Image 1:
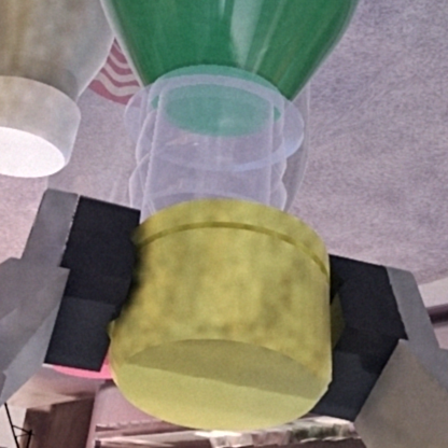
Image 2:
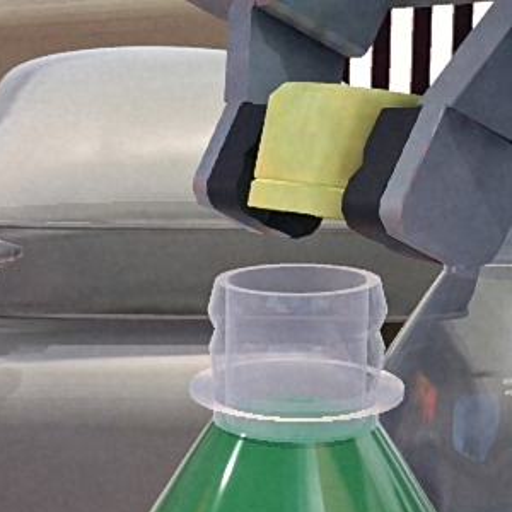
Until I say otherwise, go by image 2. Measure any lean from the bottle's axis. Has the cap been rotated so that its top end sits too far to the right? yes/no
yes

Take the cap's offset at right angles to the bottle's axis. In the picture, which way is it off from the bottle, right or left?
right

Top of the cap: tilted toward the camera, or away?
Away

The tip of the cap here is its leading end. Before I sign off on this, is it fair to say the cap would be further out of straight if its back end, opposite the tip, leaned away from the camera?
Yes
